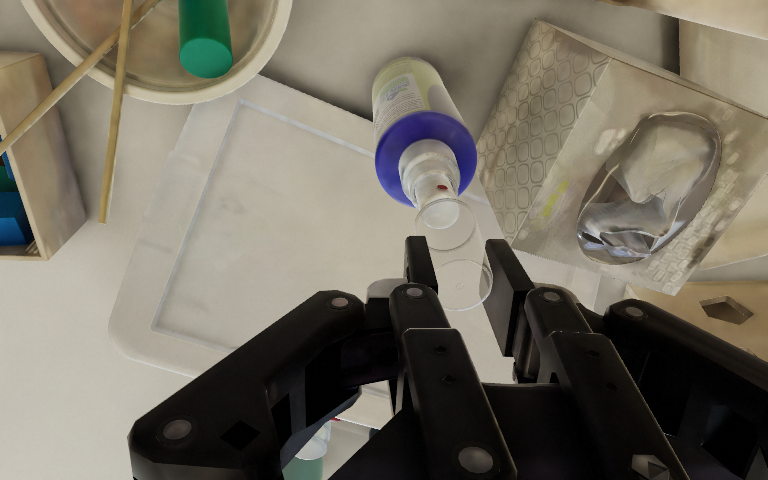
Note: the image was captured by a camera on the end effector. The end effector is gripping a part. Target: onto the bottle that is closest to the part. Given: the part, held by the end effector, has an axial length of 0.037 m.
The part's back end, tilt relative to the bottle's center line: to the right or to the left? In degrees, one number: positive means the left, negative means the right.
1

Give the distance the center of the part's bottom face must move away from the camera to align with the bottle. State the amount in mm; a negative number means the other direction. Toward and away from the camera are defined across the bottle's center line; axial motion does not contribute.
4

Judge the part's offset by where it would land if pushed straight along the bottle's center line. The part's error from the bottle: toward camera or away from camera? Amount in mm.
Toward camera, 4 mm.

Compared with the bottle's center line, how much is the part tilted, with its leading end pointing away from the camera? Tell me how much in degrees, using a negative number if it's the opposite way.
-2

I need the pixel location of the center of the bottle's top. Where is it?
(440, 212)

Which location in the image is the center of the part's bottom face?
(445, 225)

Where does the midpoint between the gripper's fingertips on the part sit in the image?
(453, 261)

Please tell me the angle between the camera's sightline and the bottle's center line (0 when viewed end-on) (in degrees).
28 degrees

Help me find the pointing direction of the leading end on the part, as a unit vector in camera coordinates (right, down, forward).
[-0.02, -0.53, 0.85]

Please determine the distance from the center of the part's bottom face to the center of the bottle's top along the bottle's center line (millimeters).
18 mm

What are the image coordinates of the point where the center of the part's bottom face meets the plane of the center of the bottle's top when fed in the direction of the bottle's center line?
(439, 204)
